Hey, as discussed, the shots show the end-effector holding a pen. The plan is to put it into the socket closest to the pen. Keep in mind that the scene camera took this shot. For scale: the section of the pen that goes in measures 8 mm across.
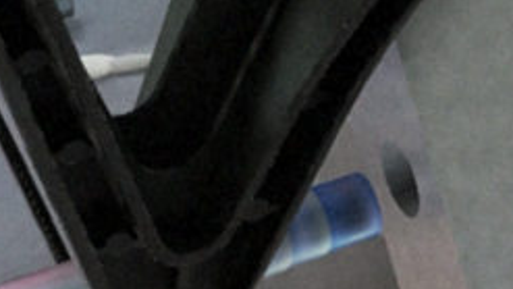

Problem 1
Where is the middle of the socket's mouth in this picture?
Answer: (399, 178)
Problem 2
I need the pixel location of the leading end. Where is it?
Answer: (370, 202)
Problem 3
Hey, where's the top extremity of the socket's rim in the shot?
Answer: (385, 139)
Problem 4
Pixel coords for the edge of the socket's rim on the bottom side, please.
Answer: (414, 218)
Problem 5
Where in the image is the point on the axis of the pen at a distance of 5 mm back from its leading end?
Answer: (330, 215)
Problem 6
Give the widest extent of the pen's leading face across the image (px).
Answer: 67
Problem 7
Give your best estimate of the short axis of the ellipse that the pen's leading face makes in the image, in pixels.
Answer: 23
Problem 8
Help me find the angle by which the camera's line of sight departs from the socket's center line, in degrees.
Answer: 70.2
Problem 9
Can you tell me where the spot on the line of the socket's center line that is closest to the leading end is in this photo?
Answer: (375, 187)
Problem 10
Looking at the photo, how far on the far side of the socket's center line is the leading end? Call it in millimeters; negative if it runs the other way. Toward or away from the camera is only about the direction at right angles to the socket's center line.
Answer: 3.3
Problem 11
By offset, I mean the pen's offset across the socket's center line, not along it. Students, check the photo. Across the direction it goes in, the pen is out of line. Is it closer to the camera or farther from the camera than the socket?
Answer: Farther
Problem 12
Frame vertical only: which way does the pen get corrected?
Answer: Toward the top
